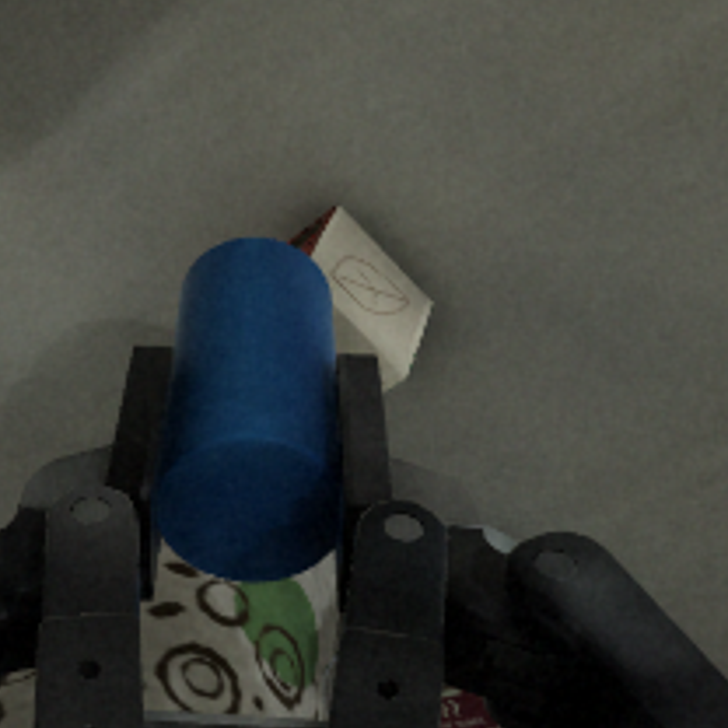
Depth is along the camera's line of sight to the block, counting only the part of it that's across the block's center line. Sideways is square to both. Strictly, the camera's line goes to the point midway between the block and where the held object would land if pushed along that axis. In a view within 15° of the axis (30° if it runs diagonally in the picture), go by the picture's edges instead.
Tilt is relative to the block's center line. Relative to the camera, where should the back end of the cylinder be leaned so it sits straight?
Away from the camera
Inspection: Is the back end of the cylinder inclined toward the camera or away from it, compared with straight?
The back end is inclined 6° toward the camera.
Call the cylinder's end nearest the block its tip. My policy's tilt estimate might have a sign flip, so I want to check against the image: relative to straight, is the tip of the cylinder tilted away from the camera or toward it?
The tip is tilted away from the camera.
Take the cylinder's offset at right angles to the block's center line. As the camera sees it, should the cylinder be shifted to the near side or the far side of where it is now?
the far side
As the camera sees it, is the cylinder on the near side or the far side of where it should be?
the near side
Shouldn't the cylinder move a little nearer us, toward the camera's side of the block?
No
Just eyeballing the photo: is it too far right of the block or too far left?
It's too far left.
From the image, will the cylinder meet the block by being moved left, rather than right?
No
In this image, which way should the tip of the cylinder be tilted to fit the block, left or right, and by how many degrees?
Right, 15 degrees
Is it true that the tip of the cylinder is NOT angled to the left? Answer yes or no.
no
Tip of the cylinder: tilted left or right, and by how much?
Left by 15°
